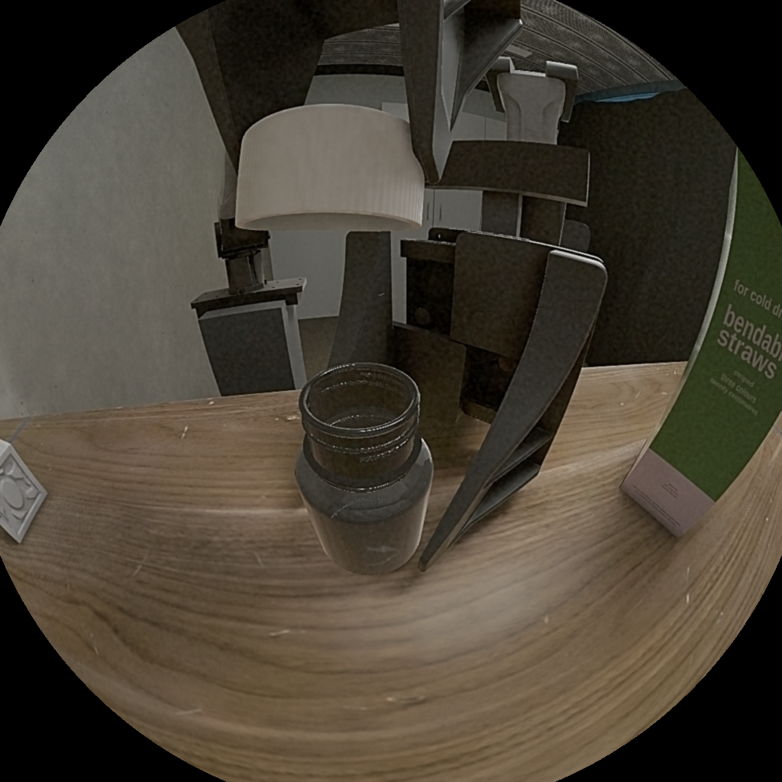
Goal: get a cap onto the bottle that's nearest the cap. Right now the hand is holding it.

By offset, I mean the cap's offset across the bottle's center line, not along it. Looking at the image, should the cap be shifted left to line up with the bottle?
No

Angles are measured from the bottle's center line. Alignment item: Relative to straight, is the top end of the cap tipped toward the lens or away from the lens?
The top end is tipped 7.9° away from the lens.

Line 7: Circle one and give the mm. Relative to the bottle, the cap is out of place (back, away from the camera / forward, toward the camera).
Forward, toward the camera, 2 mm

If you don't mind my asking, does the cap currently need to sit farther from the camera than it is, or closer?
farther

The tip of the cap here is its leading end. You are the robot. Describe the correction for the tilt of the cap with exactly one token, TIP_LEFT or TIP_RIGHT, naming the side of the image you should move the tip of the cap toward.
TIP_RIGHT

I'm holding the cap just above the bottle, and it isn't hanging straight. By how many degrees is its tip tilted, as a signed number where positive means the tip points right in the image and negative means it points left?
-4.4°

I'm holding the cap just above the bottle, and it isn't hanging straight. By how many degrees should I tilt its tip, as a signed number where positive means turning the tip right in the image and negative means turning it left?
4.4°
